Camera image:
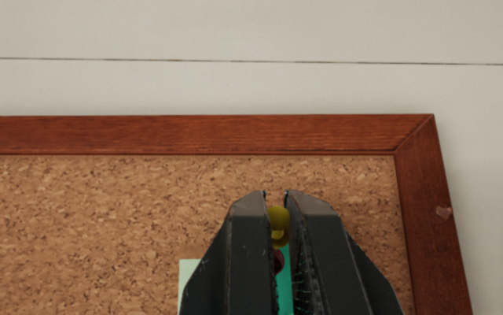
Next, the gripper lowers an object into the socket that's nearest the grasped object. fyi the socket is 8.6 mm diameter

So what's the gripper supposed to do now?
Tilt the object's tail end 9.7° down in the image, pivoting on its leading end. Shift the object 2 mm left and 2 mm down in the image. Then slide it straight in.
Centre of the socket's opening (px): x=269, y=260
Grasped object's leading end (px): x=275, y=249
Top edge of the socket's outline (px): x=269, y=247
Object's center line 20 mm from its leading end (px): x=277, y=222
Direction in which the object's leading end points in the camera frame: [0.04, 0.56, 0.83]

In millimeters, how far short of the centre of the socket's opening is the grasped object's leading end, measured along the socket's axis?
Can't tell exactly from nearly end-on: roughly 0 to 8 mm. A side view would settle it.
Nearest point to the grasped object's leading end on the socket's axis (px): x=269, y=258
